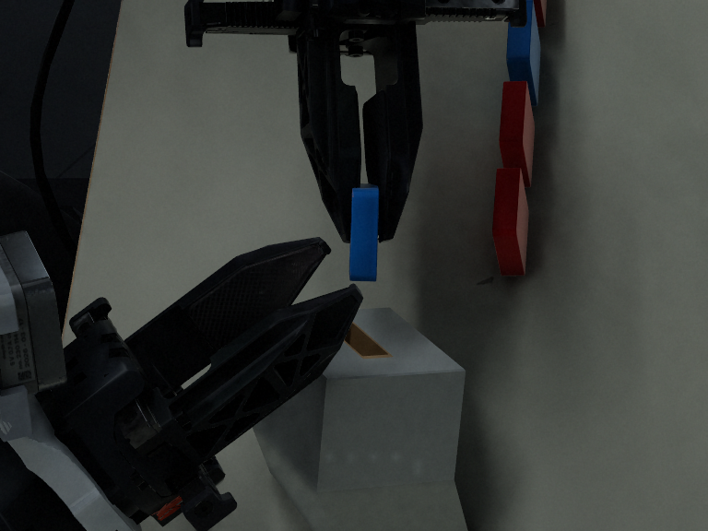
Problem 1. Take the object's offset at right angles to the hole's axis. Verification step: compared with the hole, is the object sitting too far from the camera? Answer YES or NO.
YES
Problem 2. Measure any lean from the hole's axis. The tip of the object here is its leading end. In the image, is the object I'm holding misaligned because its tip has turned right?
Yes
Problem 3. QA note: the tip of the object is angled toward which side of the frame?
Right
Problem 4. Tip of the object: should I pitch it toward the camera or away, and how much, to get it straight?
Away, 12°
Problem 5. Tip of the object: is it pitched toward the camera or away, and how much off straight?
Toward, 12°
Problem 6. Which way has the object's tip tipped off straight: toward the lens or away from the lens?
Toward the lens, by 12°.
